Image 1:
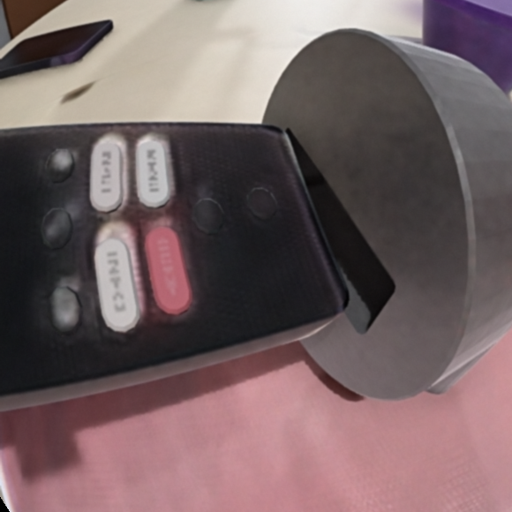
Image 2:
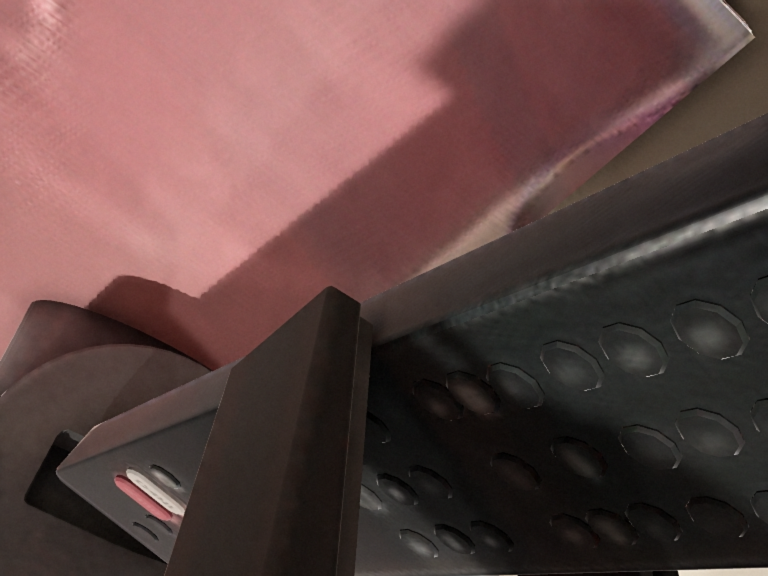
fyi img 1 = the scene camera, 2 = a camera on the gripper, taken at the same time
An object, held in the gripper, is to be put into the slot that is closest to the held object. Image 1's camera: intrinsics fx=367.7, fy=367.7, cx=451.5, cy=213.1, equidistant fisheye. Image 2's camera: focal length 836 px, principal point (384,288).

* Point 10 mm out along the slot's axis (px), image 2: (152,500)
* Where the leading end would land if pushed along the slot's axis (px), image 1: (317,220)
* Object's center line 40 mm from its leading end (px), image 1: (104,247)
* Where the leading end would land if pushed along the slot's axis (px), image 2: (137,507)
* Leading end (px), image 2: (143,506)
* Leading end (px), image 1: (303,223)
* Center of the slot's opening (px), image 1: (318,223)
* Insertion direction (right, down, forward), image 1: [0.63, -0.13, 0.76]
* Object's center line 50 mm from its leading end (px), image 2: (244,484)

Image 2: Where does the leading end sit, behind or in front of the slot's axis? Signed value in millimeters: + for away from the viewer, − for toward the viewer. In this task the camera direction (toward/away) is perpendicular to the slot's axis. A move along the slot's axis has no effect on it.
0.2

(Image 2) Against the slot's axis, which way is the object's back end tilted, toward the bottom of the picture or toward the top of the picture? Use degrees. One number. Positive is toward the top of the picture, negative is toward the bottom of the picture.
-2
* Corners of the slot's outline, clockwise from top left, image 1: (287,121), (399,283), (363,341), (270,185)
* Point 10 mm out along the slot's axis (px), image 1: (275,230)
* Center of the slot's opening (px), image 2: (136,506)

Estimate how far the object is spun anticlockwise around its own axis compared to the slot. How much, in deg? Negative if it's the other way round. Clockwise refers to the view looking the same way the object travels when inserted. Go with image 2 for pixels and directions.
-13

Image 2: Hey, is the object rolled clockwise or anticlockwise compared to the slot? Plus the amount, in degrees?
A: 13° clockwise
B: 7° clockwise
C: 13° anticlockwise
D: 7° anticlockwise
A
